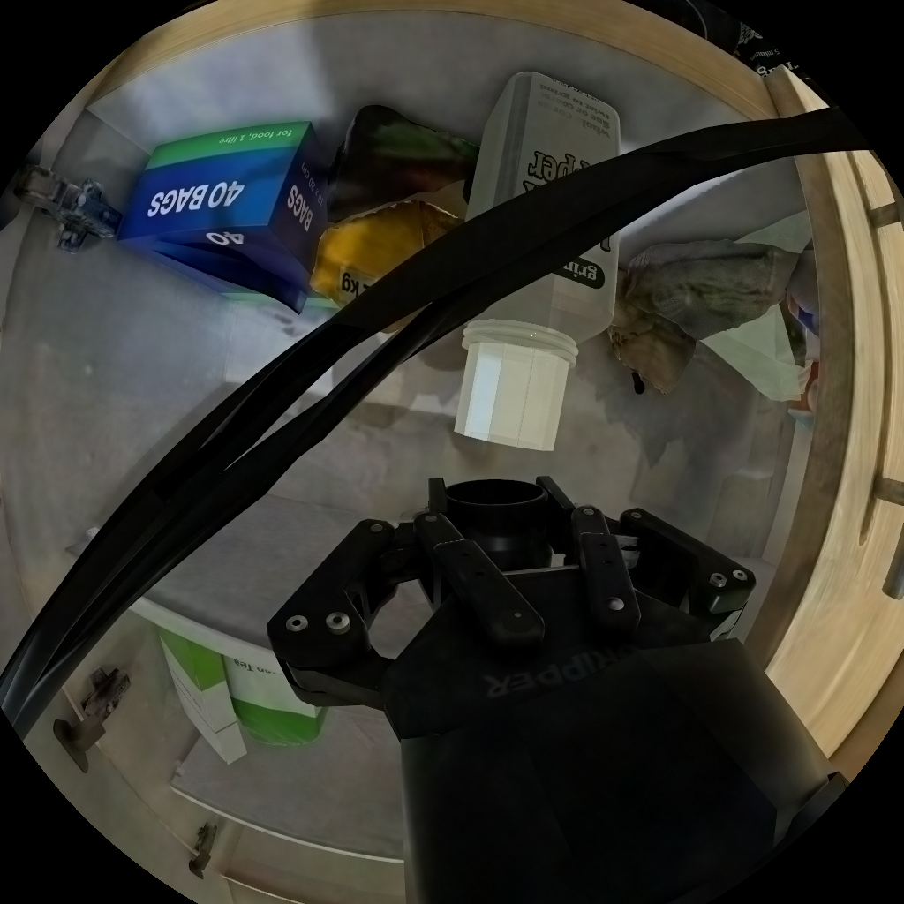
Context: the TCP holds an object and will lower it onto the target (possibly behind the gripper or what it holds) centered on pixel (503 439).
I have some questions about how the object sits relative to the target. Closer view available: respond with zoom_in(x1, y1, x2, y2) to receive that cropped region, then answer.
zoom_in(390, 410, 590, 610)
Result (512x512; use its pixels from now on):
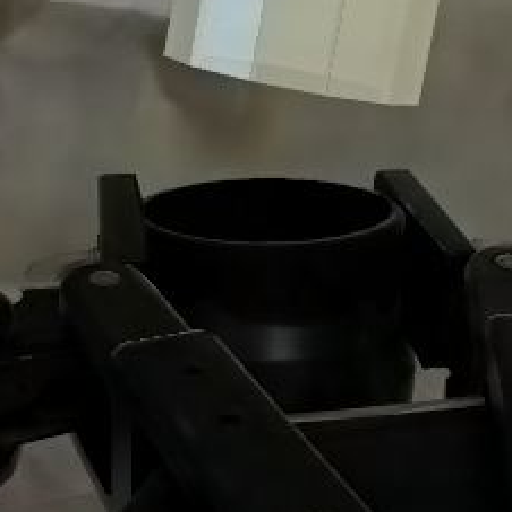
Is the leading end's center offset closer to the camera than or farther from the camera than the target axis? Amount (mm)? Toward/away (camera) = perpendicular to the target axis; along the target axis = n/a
Hard to tell from this view: somewhere between 2 mm closer and 16 mm farther. I'd look again from closer, or from another side.
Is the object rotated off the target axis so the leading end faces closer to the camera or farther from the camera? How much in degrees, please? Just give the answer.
closer, 2°
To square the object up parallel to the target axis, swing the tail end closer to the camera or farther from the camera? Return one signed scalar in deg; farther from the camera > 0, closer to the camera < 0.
-2
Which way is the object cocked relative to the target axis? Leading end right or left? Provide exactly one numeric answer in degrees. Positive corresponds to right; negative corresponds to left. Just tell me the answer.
-11
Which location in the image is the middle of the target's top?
(291, 77)
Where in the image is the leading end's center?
(267, 205)
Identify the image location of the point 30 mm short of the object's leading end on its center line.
(266, 365)
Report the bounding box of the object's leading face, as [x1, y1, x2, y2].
[130, 176, 404, 246]
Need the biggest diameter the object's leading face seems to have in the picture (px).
274 px
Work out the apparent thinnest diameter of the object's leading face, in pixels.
70 px
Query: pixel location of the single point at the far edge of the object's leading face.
(272, 175)
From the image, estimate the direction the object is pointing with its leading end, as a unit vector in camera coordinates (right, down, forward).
[-0.03, -0.99, -0.15]
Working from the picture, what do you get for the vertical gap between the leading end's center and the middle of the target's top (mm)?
23 mm
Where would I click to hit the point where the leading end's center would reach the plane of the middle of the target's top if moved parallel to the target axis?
(293, 74)
